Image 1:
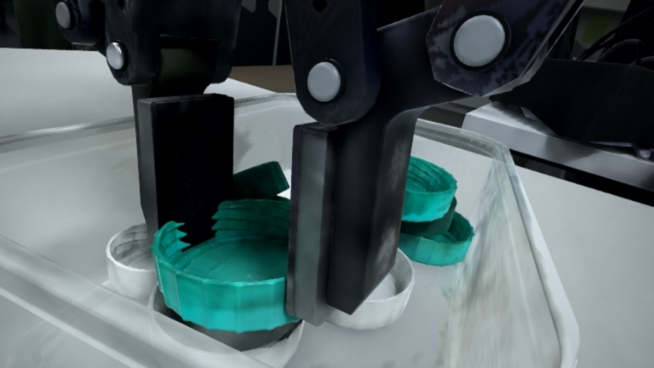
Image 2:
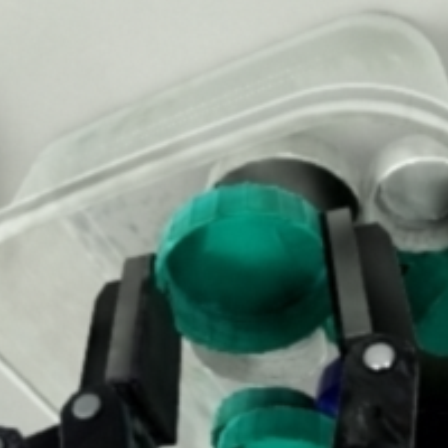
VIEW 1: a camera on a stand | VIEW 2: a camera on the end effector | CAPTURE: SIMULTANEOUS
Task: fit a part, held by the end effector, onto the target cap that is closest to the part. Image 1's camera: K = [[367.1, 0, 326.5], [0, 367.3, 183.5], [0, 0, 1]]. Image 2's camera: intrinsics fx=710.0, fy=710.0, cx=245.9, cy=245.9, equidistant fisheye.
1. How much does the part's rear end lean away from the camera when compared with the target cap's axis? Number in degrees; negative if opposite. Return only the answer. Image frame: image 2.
-2

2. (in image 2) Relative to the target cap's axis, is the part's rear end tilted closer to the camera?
Yes

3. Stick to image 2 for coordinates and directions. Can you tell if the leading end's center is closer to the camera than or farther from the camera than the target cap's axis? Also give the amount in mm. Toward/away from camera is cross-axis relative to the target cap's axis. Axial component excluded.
0.6 mm farther

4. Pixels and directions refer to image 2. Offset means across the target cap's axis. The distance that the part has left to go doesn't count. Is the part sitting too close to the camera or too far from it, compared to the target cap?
Too far

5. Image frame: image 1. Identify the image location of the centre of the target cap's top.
(232, 293)

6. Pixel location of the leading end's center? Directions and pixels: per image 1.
(251, 276)

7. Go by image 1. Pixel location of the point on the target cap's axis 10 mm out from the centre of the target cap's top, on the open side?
(235, 262)

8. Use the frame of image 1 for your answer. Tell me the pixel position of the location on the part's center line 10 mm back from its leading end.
(251, 239)

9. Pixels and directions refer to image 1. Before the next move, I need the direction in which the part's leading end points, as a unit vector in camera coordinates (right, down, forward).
[-0.08, 0.94, 0.33]

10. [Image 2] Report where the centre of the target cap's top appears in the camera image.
(283, 226)

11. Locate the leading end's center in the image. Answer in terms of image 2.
(247, 253)

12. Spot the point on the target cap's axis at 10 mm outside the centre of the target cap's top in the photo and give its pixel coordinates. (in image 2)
(280, 254)

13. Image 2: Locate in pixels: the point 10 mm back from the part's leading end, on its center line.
(247, 283)

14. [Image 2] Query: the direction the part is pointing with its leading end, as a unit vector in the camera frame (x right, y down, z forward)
[-0.01, -0.63, 0.77]

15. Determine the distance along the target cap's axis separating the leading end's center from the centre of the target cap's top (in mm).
10.5

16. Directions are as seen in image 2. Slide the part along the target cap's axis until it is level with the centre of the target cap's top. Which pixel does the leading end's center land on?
(252, 224)

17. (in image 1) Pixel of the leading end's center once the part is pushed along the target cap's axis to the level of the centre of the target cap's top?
(247, 310)

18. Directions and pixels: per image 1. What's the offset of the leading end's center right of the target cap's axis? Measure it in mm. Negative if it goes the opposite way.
4.1

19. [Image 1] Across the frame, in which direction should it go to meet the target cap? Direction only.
left
